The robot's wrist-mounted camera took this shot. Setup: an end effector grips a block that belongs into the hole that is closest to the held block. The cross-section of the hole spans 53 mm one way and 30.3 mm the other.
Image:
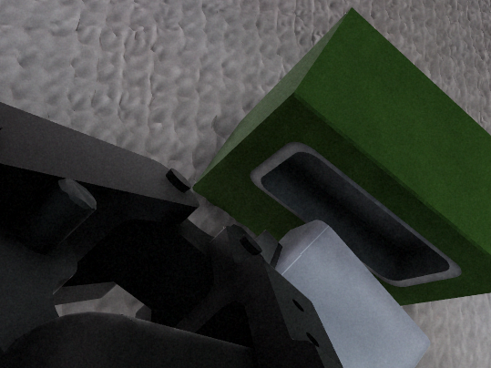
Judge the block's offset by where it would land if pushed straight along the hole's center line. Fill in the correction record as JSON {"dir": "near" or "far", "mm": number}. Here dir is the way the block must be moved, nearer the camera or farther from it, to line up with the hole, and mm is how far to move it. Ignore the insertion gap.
{"dir": "near", "mm": 17.4}
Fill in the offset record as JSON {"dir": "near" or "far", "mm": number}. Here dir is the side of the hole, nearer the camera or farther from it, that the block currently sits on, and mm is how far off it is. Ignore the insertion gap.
{"dir": "far", "mm": 17.4}
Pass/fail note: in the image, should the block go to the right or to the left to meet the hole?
To the left
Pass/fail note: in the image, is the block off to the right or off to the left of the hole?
Off to the right
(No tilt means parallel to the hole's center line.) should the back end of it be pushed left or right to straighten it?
right
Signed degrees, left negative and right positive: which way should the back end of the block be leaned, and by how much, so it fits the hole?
+14°
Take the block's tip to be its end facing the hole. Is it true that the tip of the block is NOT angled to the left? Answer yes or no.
yes
